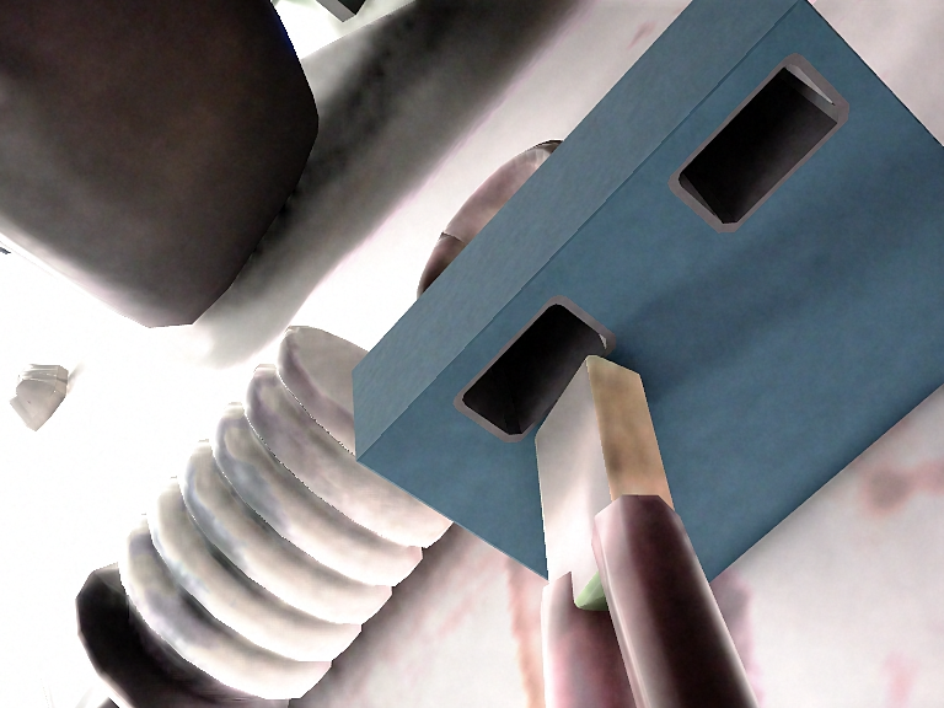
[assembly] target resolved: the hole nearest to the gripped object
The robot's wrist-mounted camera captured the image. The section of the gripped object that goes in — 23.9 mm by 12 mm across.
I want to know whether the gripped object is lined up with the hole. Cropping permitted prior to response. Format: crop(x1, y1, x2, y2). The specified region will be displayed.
crop(310, 178, 840, 708)
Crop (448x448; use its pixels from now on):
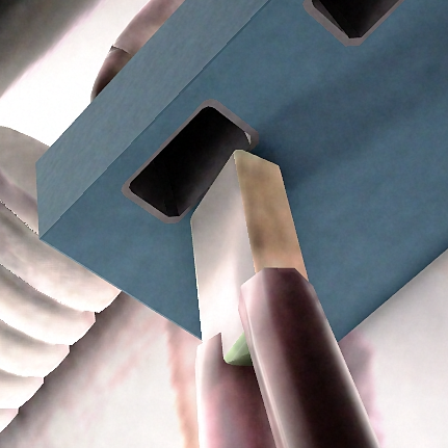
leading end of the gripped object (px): [232, 192]
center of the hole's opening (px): [190, 164]
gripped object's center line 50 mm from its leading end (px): [270, 338]
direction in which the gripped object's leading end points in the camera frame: [-0.04, -0.47, 0.88]
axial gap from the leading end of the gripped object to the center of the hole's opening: 3 mm
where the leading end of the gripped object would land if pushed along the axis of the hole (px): [229, 186]

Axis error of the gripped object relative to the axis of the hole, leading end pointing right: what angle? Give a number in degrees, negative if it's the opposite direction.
3

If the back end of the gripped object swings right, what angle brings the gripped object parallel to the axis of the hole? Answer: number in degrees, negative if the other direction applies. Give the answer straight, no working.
3

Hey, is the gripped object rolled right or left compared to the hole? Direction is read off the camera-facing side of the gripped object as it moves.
left

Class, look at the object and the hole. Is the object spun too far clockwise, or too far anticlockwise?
anticlockwise

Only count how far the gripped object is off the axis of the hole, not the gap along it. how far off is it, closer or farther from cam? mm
farther, 9 mm

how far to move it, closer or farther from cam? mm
closer, 9 mm

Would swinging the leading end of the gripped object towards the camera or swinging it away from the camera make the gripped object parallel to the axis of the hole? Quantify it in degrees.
towards, 3°

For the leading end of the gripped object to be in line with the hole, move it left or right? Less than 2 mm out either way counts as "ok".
left

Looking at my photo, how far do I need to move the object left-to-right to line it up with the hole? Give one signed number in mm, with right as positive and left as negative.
-7 mm
